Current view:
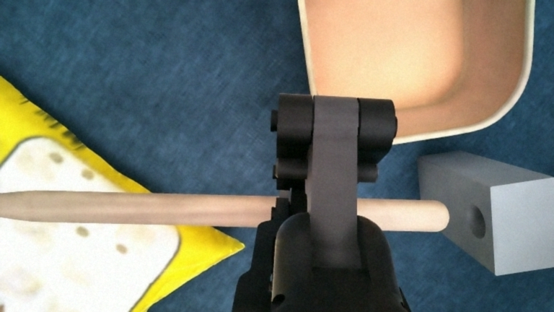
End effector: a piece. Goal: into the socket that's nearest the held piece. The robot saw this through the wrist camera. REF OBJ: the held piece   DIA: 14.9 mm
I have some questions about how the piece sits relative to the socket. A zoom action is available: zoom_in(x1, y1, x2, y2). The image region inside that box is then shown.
zoom_in(310, 82, 540, 312)
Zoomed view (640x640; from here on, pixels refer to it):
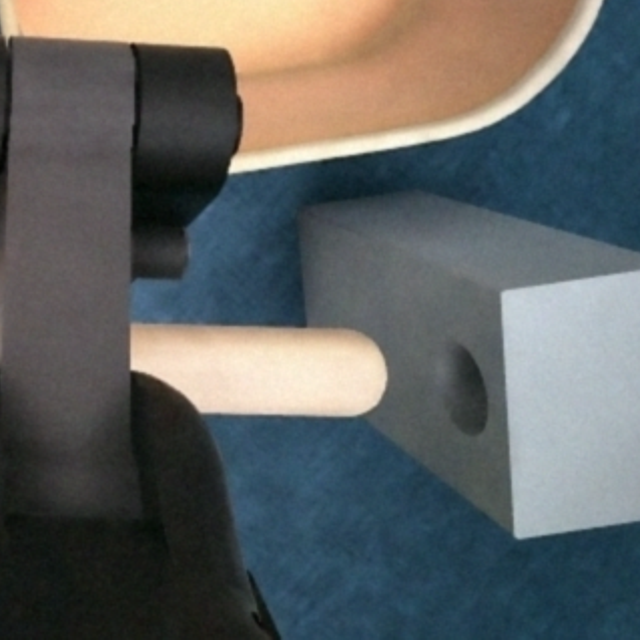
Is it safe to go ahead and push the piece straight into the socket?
Not yet. Tilt the piece's tail end 9° down in the image and 6° farther from the camera, pivoting on its leading end. Move the piece 4.7 mm down in the image and 10.5 mm farther from the camera. Then push it straight in.
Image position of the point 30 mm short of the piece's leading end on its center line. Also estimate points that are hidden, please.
(207, 369)
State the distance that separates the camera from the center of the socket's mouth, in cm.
22.3 cm
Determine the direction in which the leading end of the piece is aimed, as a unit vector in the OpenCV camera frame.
[1.00, 0.04, 0.07]
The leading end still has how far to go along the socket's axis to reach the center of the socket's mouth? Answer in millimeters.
19.0 mm
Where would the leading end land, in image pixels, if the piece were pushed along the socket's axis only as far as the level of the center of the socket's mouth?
(482, 357)
